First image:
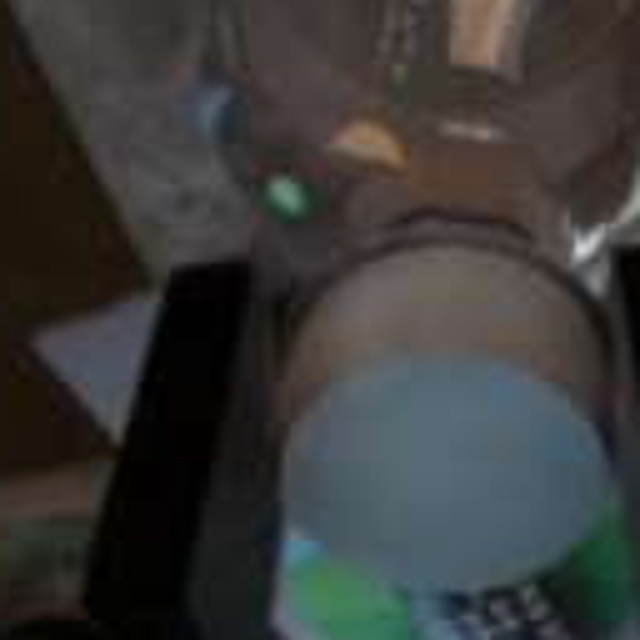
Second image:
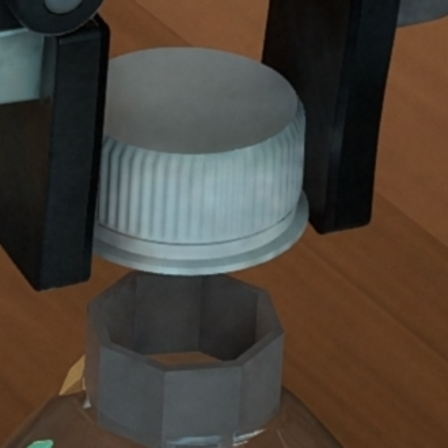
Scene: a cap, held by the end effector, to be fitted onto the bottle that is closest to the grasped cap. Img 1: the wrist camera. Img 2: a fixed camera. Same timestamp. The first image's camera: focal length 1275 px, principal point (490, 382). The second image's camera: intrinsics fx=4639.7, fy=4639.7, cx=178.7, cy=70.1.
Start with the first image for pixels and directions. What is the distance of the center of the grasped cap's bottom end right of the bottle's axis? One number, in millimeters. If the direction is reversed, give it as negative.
0
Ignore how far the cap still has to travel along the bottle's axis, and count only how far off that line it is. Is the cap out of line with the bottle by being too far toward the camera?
Yes
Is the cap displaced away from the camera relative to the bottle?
No
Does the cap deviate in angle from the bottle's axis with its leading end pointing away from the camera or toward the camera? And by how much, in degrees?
Away, 1 deg
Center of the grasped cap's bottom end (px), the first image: (448, 365)
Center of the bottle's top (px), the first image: (449, 305)
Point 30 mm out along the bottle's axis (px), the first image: (442, 524)
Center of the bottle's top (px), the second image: (185, 317)
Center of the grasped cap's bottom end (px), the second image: (182, 212)
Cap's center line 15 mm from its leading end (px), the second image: (186, 103)
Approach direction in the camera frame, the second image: [-0.04, 0.87, 0.50]
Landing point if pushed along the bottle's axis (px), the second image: (177, 303)
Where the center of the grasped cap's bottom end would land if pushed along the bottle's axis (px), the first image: (450, 280)
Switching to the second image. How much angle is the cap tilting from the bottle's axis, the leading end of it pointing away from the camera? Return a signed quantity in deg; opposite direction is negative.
-1
